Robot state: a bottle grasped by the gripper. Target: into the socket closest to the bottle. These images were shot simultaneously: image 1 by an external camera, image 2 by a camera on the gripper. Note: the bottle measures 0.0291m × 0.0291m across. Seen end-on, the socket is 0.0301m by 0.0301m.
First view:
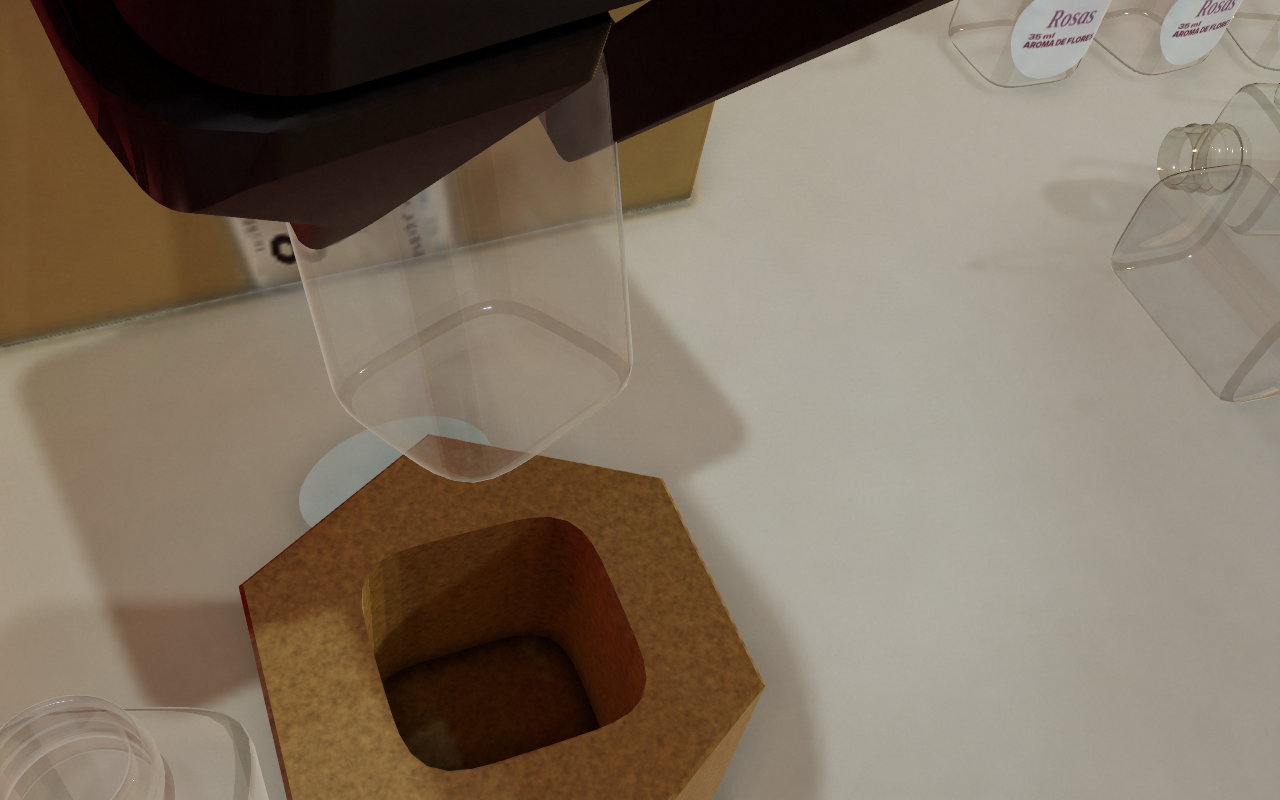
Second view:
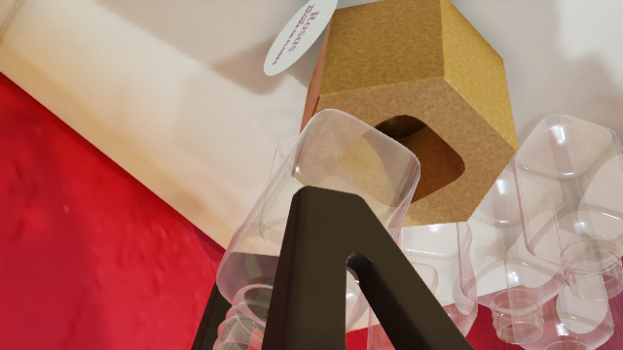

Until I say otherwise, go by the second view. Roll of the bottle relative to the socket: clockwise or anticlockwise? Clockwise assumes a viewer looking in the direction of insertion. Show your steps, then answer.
Across its leading end, its midline runs from [304, 136] to [403, 193]
Matched to the socket, that would run from [316, 123] to [389, 204]
So it's rolled about 23° anticlockwise
=> Anticlockwise
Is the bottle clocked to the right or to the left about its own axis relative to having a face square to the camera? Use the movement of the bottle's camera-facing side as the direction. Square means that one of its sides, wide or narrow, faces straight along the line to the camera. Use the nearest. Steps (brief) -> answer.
Across its leading end, its midline runs from [304, 136] to [403, 193]
Square to the camera, that would run from [303, 138] to [405, 191]
So it's rolled about 4° to the right
=> Right
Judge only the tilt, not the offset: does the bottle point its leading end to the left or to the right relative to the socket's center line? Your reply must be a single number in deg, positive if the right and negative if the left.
14
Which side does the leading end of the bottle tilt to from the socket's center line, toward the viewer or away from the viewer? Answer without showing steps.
Away
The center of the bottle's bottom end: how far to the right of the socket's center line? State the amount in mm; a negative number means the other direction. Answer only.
-11.7
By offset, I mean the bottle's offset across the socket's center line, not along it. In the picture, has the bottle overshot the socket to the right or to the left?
It has overshot to the left.
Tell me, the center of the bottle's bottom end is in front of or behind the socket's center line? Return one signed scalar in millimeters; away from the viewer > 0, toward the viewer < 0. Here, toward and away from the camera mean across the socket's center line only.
-17.9
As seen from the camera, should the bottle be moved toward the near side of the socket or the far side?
far
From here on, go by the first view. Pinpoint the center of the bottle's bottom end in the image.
[486, 394]
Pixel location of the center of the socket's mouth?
[503, 633]
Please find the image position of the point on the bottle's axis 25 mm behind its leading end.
[453, 209]
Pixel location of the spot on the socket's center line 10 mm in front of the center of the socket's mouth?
[507, 590]
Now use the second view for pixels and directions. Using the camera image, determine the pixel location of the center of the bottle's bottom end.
[353, 164]
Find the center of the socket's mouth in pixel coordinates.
[399, 164]
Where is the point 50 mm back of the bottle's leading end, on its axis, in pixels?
[270, 325]
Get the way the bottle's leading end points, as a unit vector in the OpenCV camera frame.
[0.36, -0.60, 0.72]
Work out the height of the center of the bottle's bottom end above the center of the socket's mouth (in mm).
19.1 mm
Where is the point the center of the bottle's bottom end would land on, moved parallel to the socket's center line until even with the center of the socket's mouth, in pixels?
[358, 113]
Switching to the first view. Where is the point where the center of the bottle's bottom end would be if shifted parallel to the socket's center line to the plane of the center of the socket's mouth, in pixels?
[481, 488]
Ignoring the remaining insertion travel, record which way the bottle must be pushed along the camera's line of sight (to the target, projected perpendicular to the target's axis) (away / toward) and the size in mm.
Toward, 21.0 mm
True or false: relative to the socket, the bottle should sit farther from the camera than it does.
False
